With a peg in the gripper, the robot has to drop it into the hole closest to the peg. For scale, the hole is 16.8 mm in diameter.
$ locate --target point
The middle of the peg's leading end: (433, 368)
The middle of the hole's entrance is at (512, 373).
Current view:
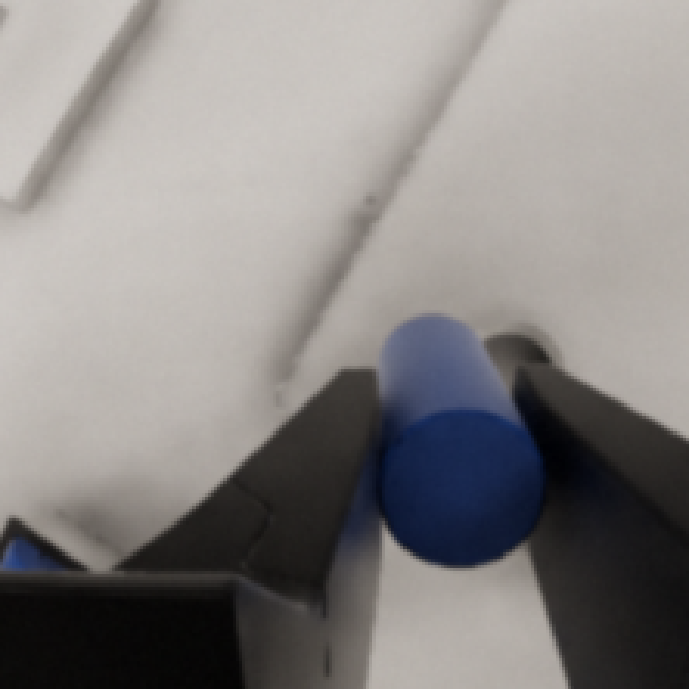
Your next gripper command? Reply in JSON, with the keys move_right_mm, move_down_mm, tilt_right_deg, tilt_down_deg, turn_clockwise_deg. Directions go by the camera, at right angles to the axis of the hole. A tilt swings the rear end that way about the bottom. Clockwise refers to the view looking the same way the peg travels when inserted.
{"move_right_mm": 12.3, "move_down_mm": -0.9, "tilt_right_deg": -5, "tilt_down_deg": -20, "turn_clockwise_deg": 0}
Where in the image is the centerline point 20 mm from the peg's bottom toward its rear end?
(442, 406)
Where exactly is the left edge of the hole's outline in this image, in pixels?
(460, 374)
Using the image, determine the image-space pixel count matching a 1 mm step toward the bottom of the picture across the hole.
6.2
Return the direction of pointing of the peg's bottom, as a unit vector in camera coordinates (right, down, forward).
[0.00, -0.20, 0.98]
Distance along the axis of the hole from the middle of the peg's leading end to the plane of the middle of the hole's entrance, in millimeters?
Unclear from nearly end-on: probably 10 to 27 mm. A side view would settle it.
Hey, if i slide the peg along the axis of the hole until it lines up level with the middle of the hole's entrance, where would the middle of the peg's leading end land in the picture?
(436, 380)
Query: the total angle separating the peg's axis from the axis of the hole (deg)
20.2
